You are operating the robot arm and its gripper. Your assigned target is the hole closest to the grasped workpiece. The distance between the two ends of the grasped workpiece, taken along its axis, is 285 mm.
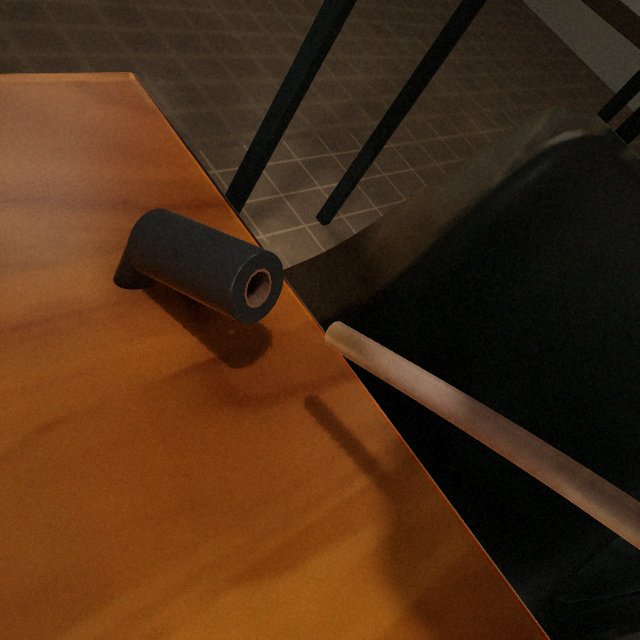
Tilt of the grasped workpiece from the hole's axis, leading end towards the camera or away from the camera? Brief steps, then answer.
If it were straight, the grasped workpiece would be seen about 60° from end-on
It's seen about 53° from end-on
Its back end leans 60 - 53 = 7° towards the camera, so its leading end points away from the camera
So: away
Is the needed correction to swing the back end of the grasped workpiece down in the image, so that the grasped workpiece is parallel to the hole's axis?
no
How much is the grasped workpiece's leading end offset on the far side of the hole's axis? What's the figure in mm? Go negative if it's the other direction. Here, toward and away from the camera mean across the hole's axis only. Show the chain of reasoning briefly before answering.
Leading end at [333, 333], hole at [258, 288]
Gap along the axis ≈ 30.9 mm
Pushed straight in, it lands at [262, 300]
Its miss has a component of 9.2 px away from the camera
Scale that way ≈ 1.79 px/mm
Offset = 9.2 / 1.79 = 5.1 mm
So: +5.1
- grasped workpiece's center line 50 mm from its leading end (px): [461, 406]
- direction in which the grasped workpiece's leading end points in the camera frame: [-0.68, -0.38, 0.63]
